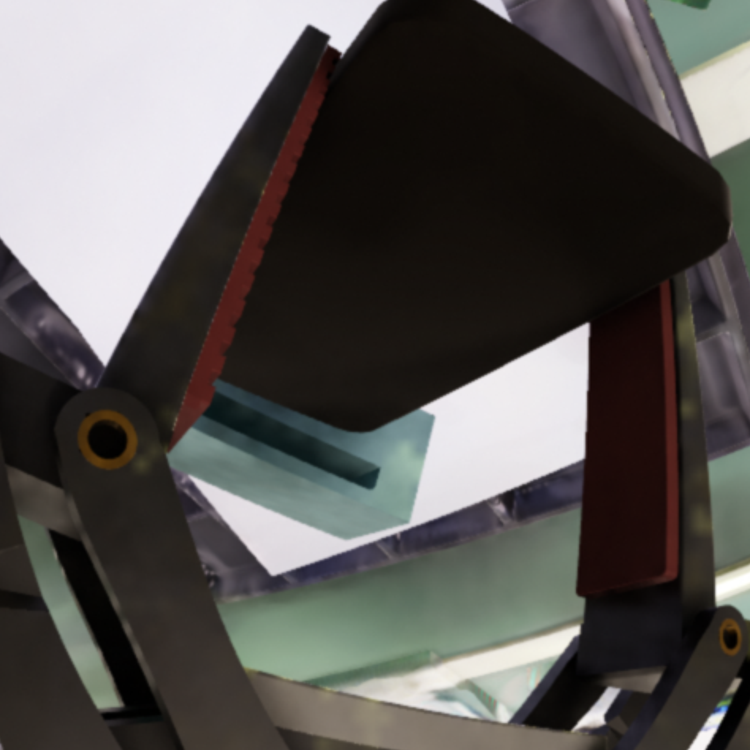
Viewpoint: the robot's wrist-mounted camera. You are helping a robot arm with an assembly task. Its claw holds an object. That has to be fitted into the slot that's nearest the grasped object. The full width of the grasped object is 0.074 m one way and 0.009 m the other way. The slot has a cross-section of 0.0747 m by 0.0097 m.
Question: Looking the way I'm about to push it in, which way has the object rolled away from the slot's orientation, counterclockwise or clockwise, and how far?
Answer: Counterclockwise, 3°.
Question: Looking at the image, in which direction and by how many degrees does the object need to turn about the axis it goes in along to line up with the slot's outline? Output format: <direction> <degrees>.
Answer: clockwise 3
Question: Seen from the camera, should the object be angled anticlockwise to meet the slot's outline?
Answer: No
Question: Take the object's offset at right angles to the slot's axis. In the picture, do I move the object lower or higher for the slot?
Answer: Move it lower in the picture.
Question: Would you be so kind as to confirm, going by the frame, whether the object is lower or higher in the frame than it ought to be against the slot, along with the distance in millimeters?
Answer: Higher, 12.4 mm
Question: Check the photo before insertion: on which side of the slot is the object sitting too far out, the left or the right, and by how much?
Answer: The left, 11.4 mm
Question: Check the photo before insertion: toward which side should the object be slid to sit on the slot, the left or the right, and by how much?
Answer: The right, 11.4 mm
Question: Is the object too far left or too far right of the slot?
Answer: left
